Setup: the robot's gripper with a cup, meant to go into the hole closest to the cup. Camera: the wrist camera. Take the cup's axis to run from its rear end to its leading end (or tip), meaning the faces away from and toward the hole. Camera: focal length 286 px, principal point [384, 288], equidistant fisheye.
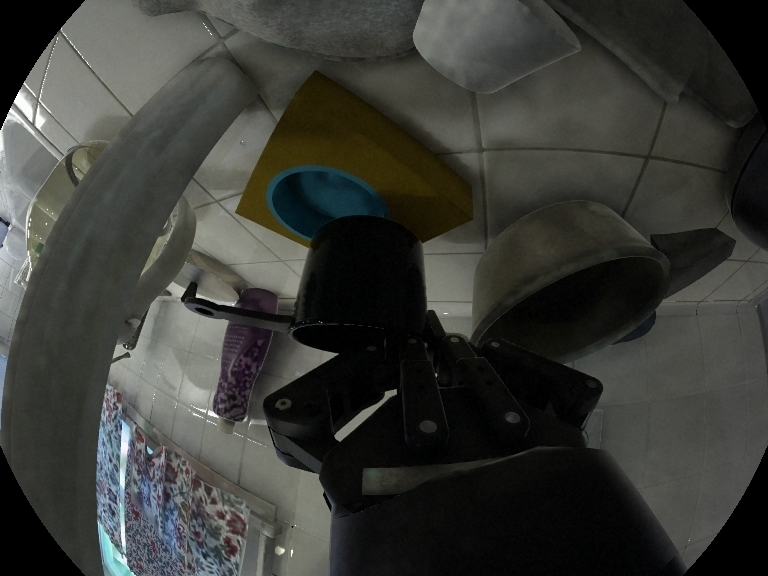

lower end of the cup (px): [367, 247]
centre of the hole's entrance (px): [326, 213]
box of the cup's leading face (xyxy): [313, 212, 422, 272]
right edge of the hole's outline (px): [382, 228]
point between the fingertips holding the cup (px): [417, 324]
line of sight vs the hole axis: 54°
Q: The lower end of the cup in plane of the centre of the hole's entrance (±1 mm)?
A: no
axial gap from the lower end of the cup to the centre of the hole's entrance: 16.6 mm
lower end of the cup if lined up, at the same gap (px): [319, 233]
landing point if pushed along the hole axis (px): [372, 226]
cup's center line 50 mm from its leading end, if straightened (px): [351, 323]
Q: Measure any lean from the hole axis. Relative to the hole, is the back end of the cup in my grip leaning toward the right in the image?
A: Yes
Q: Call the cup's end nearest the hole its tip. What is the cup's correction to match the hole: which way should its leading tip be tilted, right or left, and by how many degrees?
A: Right, 5 degrees
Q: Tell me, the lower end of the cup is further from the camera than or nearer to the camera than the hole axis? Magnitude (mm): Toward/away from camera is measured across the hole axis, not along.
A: further, 1.0 mm
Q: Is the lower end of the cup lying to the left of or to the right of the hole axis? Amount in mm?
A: right, 31.0 mm
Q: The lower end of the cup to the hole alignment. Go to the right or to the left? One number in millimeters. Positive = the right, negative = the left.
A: -31.0
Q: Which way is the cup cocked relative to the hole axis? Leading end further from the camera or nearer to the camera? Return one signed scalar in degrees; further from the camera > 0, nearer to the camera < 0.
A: 2
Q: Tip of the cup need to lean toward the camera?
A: Yes
